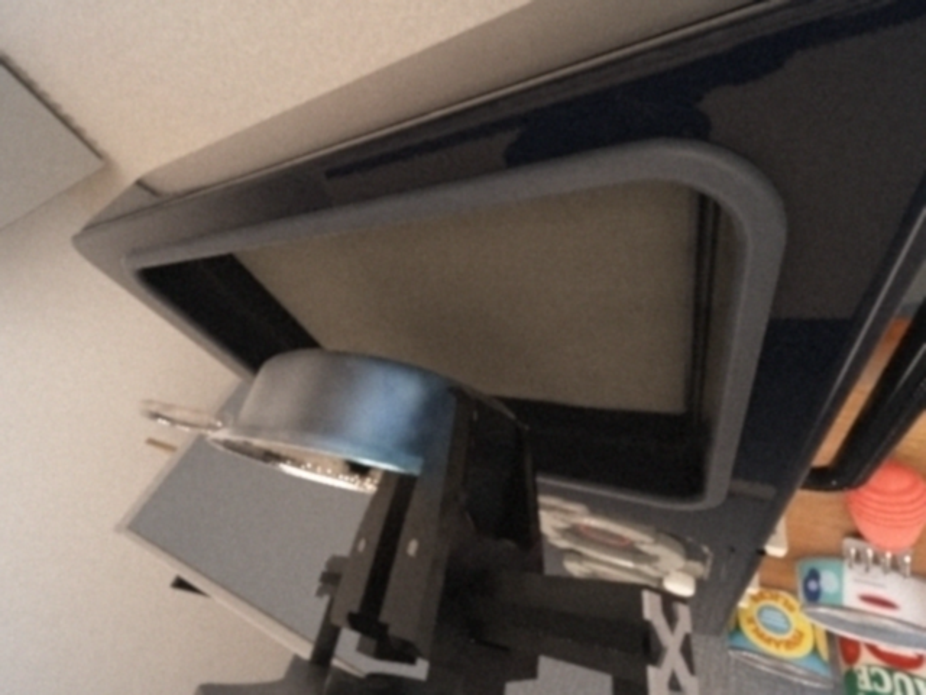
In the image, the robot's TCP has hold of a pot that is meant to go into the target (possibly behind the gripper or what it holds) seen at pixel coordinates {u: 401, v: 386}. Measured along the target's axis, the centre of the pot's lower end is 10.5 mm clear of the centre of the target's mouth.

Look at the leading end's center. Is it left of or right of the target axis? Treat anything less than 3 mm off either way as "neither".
neither
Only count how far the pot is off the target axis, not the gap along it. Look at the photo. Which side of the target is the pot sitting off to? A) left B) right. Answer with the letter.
B
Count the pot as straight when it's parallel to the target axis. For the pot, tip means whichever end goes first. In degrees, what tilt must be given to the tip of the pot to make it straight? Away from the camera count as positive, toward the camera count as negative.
+5.0°
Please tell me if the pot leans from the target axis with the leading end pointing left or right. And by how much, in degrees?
Left, 10.8°
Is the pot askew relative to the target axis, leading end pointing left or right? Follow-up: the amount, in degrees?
Left, 10.8°
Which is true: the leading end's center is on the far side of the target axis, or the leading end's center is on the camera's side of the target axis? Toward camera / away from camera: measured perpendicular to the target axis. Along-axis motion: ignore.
Camera's side
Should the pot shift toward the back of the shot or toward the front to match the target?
Toward the back
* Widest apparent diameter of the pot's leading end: 254 px
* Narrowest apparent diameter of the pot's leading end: 71 px
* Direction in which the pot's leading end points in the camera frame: [0.19, -0.88, 0.44]
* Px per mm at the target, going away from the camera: 1.0
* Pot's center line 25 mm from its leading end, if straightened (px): (364, 466)
